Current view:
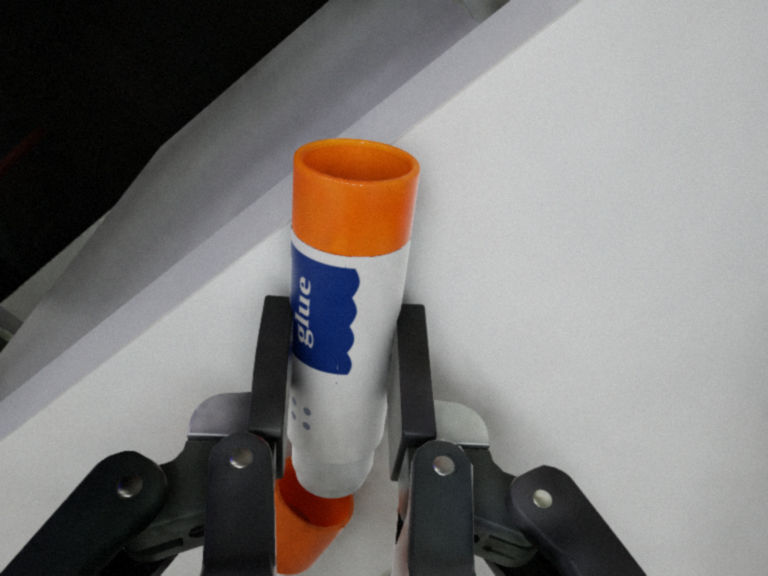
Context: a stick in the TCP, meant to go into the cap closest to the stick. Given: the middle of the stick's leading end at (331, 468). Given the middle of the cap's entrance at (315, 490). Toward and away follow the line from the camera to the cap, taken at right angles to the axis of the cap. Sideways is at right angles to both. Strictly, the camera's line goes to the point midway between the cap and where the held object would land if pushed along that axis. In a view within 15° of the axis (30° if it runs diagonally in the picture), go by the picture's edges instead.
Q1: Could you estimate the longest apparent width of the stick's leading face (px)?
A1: 72 px
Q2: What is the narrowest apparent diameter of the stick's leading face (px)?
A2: 56 px
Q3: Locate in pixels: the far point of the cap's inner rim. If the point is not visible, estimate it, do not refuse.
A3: (332, 468)
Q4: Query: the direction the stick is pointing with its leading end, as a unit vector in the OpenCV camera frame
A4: [-0.10, 0.84, 0.53]
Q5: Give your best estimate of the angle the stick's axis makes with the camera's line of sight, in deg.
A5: 41°
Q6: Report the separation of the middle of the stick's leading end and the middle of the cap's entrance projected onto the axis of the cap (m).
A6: 0.011 m
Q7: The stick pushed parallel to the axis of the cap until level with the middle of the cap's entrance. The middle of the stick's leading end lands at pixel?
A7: (315, 490)
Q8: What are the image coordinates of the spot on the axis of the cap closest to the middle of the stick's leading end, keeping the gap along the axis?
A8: (331, 468)
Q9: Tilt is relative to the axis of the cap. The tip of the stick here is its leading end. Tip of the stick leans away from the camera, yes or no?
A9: Yes
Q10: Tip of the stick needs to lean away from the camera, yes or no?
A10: No
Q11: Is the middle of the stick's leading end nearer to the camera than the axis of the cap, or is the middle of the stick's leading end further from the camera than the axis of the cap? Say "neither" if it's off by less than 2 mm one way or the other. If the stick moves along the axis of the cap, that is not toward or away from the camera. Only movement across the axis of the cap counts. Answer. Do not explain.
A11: neither
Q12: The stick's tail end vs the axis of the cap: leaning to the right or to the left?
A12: left
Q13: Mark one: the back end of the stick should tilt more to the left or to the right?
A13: right
